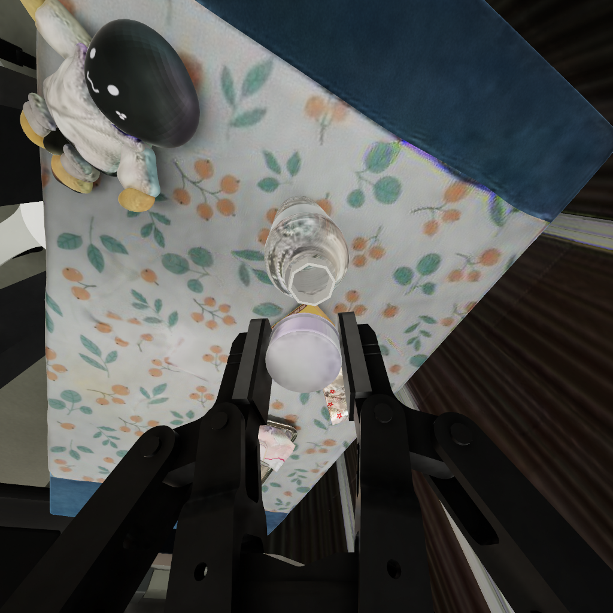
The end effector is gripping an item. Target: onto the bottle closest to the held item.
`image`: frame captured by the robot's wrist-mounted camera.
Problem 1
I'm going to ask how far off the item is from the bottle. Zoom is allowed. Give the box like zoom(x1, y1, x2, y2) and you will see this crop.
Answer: zoom(210, 220, 380, 390)
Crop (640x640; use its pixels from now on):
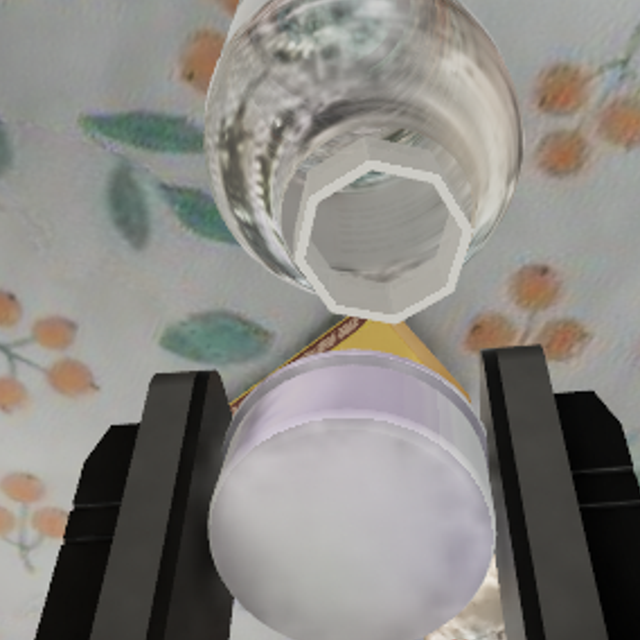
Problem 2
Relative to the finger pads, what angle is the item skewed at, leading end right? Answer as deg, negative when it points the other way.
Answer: 0
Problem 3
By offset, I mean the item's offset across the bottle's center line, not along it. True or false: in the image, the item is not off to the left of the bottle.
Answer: False
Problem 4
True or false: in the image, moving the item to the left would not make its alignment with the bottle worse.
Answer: False
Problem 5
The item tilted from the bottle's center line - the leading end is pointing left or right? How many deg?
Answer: Right, 4 degrees
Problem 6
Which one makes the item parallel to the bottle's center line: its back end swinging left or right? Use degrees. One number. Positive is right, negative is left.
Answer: +4
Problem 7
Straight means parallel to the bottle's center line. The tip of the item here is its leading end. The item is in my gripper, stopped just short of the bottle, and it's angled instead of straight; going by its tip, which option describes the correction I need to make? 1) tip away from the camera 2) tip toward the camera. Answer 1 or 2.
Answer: 2
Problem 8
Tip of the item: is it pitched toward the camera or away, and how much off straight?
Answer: Away, 6°
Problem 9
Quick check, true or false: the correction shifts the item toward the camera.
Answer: True
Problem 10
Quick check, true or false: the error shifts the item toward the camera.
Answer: False
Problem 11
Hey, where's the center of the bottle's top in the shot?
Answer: (383, 246)
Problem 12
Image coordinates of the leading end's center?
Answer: (356, 471)
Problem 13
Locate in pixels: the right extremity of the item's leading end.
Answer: (492, 459)
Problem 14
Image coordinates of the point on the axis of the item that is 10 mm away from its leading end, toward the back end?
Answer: (353, 522)
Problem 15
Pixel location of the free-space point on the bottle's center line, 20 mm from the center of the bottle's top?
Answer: (395, 311)
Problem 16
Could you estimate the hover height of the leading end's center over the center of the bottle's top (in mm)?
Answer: 35 mm
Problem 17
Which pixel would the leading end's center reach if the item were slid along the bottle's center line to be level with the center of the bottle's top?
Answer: (344, 325)
